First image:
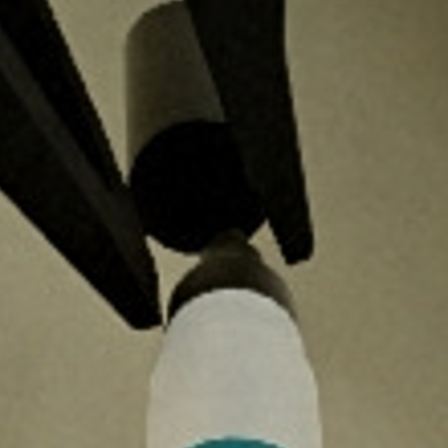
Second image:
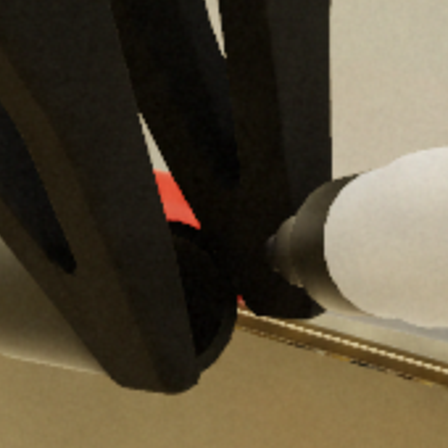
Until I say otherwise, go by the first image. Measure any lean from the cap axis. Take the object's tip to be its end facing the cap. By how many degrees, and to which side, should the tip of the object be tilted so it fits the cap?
4° to the left

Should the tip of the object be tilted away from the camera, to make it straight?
No

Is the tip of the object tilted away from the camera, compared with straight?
Yes

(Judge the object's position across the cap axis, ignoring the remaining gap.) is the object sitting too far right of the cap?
yes

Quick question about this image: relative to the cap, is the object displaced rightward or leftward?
It's displaced rightward.

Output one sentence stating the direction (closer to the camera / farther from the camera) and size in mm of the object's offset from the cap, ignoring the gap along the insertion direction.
The object is 5 mm closer to the camera.
